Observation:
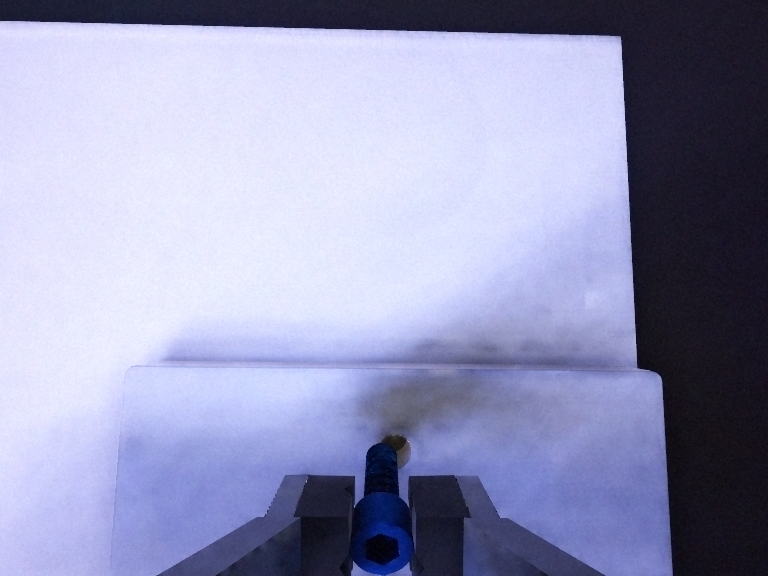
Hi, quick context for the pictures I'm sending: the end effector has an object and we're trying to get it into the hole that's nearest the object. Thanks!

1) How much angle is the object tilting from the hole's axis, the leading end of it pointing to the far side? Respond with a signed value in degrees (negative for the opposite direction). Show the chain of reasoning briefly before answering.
Leading end at (381, 455)
20 mm back along its center line: (381, 516)
If it were straight, that would be at (382, 487)
The difference has a component of 30.4 px to the far side
At about 4.95 px/mm, that's 30.4 / 4.95 = 6.1 mm
Its back end leans asin(6.1 / 20) = 18° that way, so its leading end points to the near side
=> -18

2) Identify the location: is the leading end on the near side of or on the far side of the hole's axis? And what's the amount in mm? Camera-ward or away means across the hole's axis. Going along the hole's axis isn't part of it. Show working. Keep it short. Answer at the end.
Leading end at (381, 455), hole at (394, 451)
Gap along the axis ≈ 3.5 mm
Pushed straight in, it lands at (381, 450)
Its miss has a component of 2.2 px to the near side
Scale that way ≈ 3.8 px/mm
Offset = 2.2 / 3.8 = 0.6 mm
=> 0.6 mm to the near side

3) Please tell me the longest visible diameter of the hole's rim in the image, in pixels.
34

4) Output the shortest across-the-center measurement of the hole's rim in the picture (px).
32

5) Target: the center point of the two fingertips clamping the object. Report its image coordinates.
(381, 504)

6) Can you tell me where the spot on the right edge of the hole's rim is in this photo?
(411, 450)

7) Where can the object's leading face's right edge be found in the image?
(396, 453)

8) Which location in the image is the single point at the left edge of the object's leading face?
(366, 456)

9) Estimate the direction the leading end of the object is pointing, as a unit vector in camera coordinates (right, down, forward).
[-0.01, -0.22, 0.98]

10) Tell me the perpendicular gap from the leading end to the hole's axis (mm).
3.6
